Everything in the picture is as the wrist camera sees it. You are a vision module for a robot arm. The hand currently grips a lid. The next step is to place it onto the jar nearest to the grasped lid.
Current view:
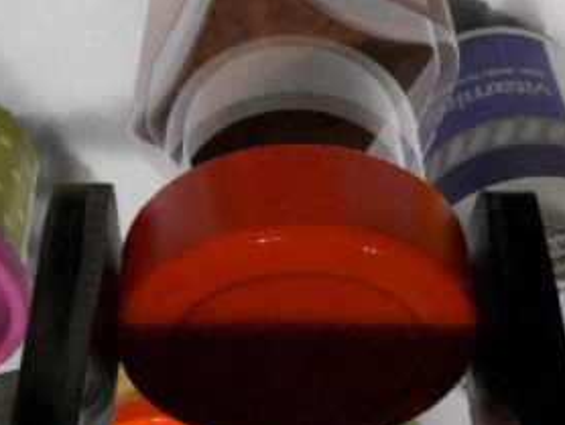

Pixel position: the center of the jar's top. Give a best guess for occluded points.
(293, 207)
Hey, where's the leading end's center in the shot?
(295, 269)
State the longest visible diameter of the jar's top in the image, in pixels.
267 px
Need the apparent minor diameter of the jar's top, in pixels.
210 px
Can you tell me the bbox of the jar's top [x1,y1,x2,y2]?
[160, 93, 427, 304]
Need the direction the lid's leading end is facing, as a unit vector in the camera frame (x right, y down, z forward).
[-0.03, -0.75, 0.66]
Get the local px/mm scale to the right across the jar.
7.0
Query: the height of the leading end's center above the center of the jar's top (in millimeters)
16.3 mm
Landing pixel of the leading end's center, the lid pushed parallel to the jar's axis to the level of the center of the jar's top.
(293, 191)
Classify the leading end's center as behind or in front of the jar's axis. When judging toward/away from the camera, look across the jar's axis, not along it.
In front
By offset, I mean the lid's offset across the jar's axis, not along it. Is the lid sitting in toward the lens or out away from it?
in
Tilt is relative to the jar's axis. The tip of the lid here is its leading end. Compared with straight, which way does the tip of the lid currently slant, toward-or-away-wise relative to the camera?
Toward the camera
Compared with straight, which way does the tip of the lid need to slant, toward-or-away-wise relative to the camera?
Away from the camera
